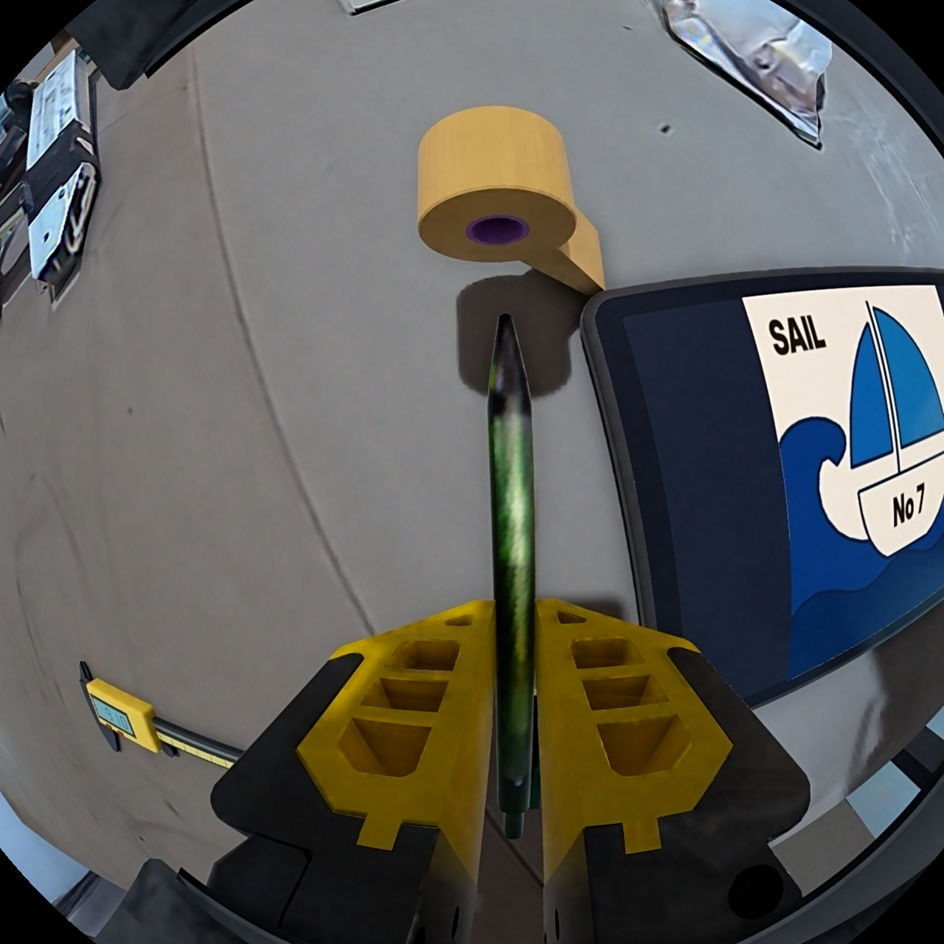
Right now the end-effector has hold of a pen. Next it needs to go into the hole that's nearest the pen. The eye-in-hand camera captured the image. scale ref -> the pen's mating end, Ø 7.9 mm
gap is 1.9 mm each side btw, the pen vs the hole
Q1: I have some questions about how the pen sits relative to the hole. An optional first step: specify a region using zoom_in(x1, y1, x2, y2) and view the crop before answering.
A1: zoom_in(320, 170, 640, 490)
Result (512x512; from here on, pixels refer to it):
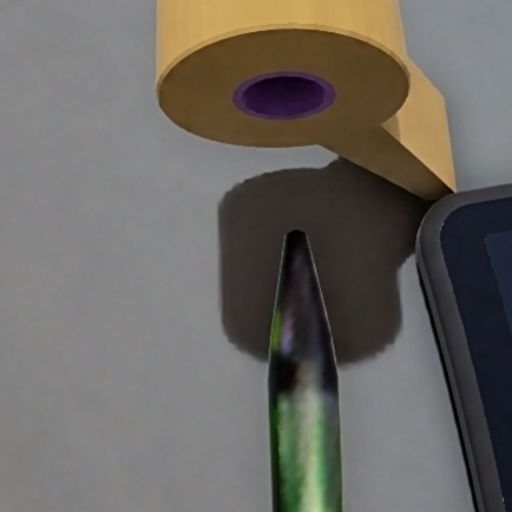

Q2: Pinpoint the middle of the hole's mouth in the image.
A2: (284, 97)

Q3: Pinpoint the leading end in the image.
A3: (295, 227)

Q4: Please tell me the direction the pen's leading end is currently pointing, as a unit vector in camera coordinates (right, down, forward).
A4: [-0.04, -1.00, -0.06]

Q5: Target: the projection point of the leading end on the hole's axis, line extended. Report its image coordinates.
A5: (292, 220)

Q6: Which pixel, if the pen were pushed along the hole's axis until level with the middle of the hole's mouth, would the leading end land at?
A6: (287, 107)

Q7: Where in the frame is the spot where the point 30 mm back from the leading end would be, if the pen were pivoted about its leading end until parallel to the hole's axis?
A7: (305, 447)

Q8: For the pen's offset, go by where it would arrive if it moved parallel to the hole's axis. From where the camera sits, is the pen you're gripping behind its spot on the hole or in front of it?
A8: Behind

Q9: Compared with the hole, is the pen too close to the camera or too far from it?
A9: Too far

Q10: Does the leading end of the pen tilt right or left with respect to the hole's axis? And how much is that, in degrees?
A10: 0°

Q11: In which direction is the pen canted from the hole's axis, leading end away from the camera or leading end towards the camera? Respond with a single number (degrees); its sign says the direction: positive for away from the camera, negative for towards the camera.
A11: 0

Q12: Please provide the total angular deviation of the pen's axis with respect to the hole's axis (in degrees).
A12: 0°
